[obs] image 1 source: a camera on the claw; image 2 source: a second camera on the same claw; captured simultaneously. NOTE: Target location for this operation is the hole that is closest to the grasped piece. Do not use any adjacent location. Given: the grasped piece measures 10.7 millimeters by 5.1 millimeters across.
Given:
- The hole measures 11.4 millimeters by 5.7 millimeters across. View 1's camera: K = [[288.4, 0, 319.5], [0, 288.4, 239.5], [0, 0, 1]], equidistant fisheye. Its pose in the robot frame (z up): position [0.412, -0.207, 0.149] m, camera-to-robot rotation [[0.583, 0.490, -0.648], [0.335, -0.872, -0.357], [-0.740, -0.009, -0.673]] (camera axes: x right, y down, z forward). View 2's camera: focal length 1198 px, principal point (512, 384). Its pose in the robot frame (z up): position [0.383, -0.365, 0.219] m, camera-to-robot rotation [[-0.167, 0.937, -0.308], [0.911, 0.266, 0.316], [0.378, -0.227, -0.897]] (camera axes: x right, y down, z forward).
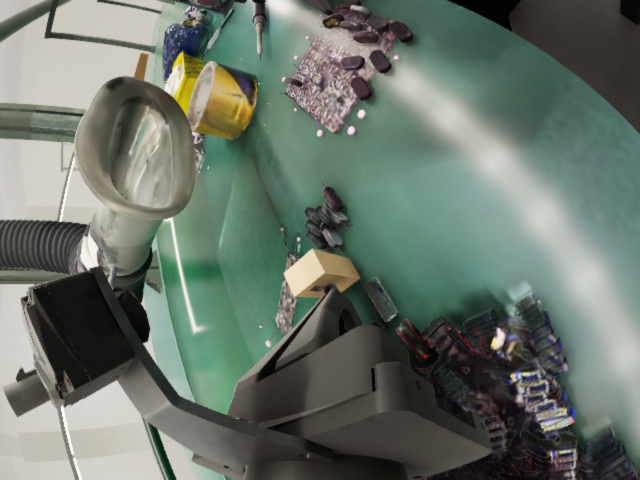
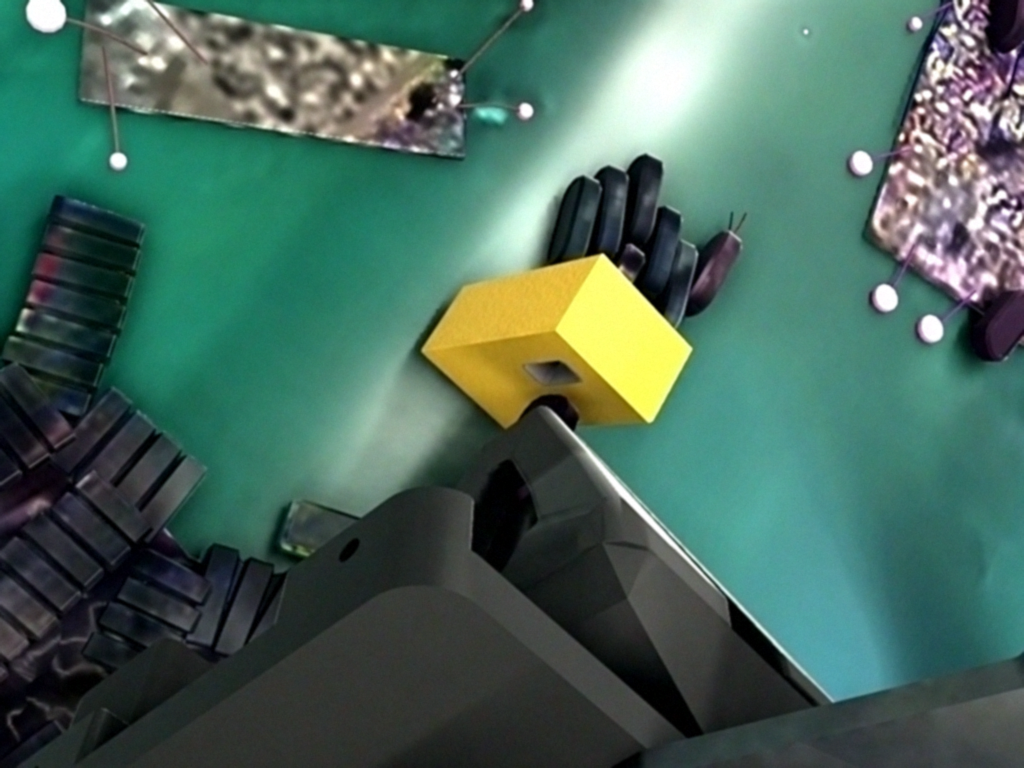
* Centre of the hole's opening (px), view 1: (318, 288)
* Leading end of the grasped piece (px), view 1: (328, 284)
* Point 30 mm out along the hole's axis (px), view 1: (340, 332)
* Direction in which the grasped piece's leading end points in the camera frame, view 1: [-0.44, -0.79, 0.43]
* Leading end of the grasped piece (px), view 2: (562, 400)
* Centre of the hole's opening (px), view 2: (552, 373)
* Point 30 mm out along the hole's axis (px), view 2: (466, 515)
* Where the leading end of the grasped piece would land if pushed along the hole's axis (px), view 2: (565, 395)
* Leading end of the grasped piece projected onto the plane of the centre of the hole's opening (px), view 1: (327, 283)

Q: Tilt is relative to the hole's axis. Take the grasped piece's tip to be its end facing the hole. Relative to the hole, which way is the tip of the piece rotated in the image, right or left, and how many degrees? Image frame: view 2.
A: Right, 3 degrees

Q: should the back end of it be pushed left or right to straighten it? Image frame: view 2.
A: right

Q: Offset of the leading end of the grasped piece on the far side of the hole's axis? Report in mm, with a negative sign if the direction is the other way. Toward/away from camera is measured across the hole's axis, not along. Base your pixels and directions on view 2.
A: 4.9

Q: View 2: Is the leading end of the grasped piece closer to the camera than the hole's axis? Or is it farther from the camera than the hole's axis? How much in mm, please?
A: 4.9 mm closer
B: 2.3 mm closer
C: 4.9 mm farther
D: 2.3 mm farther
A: C

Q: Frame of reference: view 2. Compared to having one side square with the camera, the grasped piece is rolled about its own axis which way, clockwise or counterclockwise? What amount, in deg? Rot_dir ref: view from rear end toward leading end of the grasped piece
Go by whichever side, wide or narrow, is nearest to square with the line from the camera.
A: Clockwise, 36°

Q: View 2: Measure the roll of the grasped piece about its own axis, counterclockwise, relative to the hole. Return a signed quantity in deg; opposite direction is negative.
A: -7

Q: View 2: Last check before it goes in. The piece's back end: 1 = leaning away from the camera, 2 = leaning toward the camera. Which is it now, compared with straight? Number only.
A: 1

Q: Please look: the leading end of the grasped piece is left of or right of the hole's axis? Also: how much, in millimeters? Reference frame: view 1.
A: Right, 6.3 mm

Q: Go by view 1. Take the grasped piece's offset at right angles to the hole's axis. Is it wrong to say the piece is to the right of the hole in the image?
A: No
